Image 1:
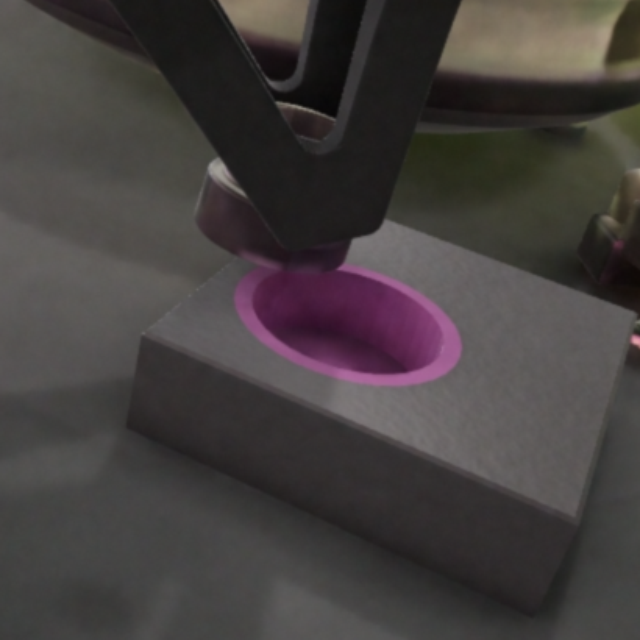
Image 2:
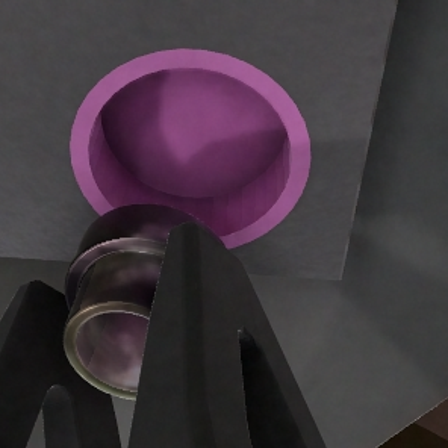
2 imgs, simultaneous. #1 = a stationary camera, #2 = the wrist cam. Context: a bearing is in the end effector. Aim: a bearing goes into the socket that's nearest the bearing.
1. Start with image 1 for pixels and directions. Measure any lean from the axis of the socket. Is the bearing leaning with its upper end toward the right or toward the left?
Its upper end is leaning toward the right.
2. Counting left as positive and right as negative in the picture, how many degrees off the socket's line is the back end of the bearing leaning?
-4°
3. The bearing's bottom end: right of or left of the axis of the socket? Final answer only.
Left
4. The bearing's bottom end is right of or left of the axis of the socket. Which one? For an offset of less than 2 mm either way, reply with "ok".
Left
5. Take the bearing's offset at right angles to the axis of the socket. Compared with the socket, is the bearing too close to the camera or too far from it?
Too far
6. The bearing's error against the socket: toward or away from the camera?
Away
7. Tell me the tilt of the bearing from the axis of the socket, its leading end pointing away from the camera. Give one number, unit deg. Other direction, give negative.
-5
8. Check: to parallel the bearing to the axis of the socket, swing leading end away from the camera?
Yes
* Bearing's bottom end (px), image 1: x=269, y=238
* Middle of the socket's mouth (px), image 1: x=348, y=317
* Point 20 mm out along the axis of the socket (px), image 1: x=383, y=198
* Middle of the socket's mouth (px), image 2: x=188, y=160
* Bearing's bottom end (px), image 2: x=156, y=268
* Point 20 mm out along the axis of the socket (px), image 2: x=177, y=246
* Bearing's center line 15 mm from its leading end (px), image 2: x=134, y=333
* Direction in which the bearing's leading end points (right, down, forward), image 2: [0.21, -0.57, 0.80]
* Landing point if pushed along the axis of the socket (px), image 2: x=159, y=245
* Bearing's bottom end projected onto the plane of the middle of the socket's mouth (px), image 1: x=262, y=268
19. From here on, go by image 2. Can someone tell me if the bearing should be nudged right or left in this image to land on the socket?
It should be nudged right.
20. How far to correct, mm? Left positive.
-2.5 mm
